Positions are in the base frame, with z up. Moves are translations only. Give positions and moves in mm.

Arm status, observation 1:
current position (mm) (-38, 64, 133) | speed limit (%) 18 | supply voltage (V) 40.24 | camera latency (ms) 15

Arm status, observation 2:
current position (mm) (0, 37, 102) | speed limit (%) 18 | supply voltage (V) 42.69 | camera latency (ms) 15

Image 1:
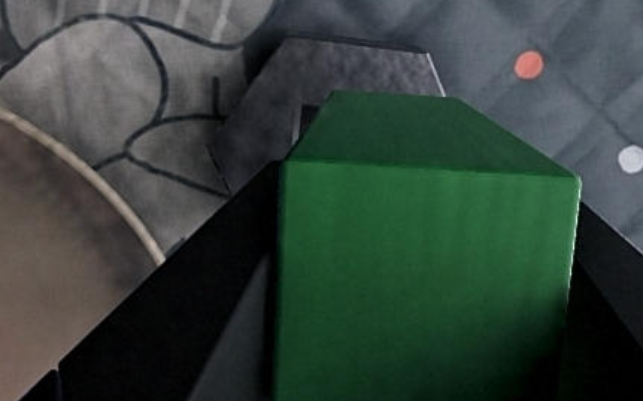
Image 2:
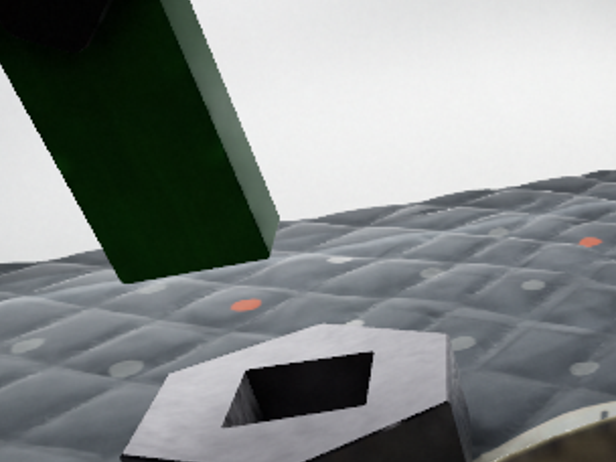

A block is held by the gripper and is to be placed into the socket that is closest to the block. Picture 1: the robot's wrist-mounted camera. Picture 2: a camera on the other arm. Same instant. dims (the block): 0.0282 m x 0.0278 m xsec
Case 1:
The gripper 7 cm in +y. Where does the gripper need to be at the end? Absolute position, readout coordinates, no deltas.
(0, 107, 102)
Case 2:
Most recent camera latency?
15 ms
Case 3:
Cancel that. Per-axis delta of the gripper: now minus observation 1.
(38, -27, -31)
